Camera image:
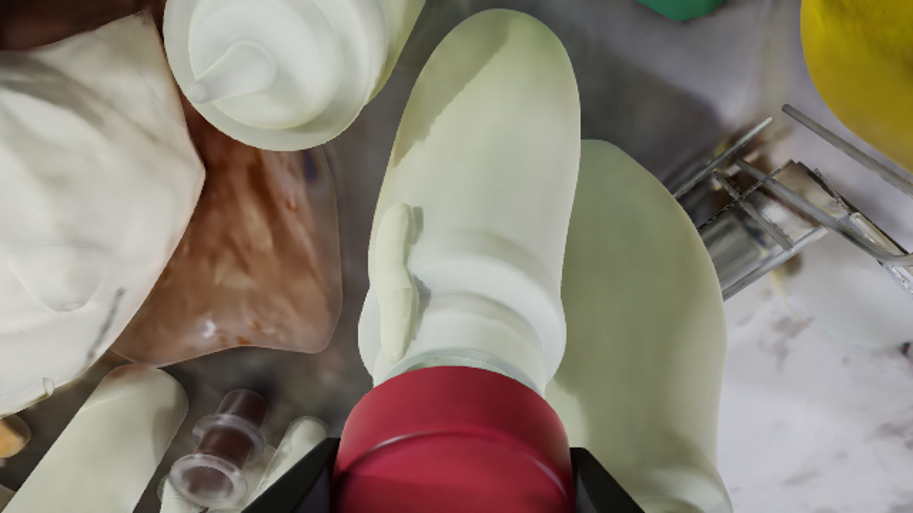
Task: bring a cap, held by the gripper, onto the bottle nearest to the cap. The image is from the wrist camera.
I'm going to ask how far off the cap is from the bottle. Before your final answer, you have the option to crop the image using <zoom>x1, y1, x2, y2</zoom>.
<zoom>220, 143, 590, 513</zoom>
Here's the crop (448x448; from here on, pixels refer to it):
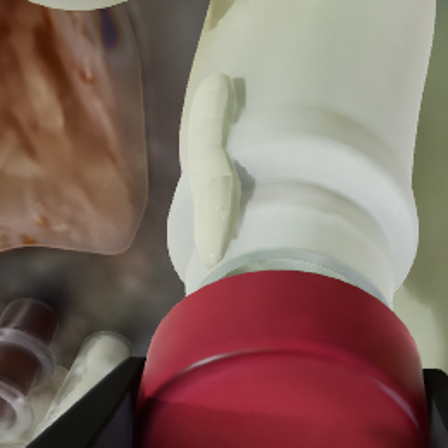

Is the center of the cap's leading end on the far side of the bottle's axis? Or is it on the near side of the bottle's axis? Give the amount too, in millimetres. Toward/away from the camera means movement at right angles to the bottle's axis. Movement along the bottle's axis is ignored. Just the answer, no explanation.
4 mm to the near side

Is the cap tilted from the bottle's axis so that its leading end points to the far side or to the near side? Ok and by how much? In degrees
2 degrees to the far side
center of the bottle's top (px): [283, 331]
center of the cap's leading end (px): [283, 376]
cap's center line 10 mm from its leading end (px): [280, 436]
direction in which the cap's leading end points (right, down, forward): [0.04, -0.49, 0.87]
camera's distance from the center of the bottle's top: 12.2 cm
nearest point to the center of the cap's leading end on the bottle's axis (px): [279, 393]
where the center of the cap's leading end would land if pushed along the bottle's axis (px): [287, 314]
